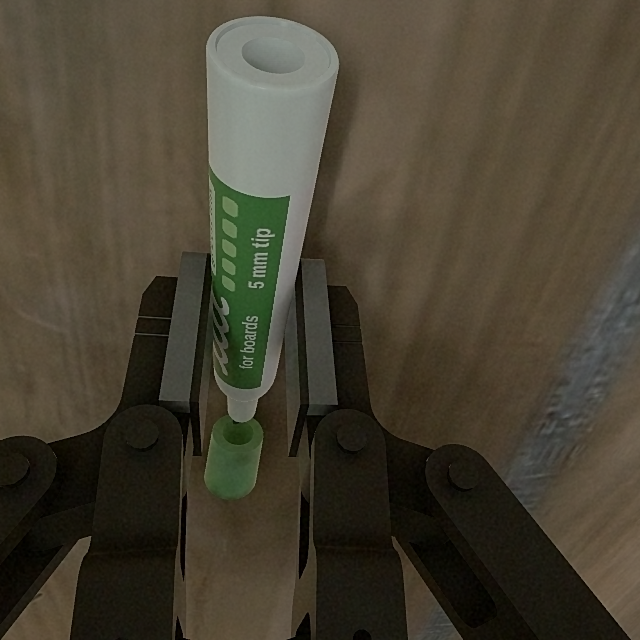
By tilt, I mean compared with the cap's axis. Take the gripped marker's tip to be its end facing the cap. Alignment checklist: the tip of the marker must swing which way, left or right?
left
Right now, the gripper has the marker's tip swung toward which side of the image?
Right
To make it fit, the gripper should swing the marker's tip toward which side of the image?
Left
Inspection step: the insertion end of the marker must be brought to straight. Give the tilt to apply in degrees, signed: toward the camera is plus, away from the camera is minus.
16°
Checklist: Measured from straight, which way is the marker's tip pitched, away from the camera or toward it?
The tip is pitched 16° away from the camera.
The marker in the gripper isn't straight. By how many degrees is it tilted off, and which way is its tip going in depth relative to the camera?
16°, tip away from the camera
